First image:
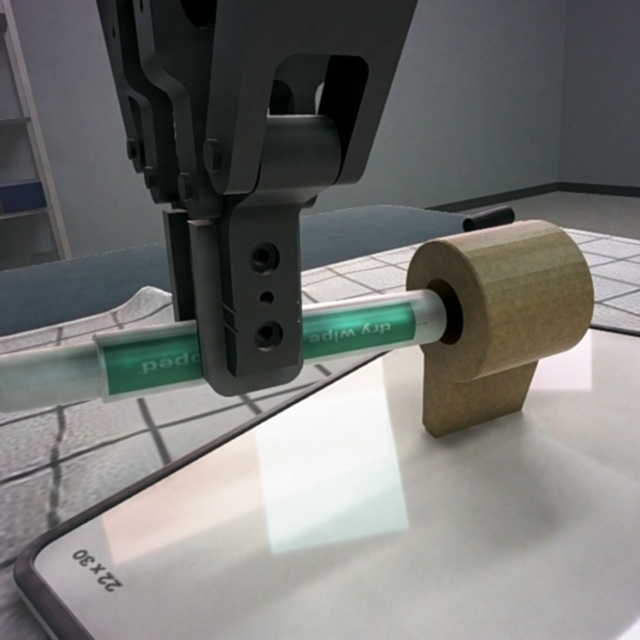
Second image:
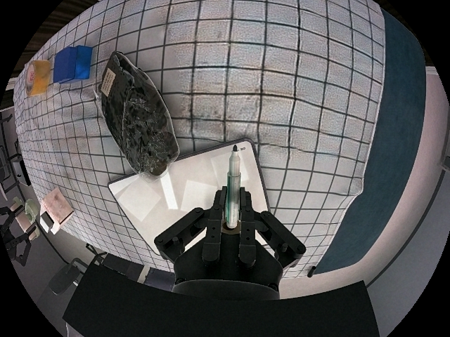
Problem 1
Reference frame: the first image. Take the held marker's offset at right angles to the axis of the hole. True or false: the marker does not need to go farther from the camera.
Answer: True

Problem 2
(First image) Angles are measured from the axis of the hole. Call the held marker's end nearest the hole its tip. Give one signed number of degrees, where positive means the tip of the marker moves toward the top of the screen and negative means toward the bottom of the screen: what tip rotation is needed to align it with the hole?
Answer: 4

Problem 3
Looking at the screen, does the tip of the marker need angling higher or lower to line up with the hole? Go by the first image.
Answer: Higher

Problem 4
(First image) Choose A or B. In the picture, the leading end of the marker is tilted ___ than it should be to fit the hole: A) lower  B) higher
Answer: A

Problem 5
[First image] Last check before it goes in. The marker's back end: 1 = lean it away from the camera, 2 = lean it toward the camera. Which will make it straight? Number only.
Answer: 1

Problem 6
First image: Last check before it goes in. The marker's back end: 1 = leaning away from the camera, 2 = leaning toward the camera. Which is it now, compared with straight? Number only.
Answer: 2

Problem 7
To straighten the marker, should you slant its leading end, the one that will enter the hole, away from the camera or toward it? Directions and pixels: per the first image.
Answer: toward
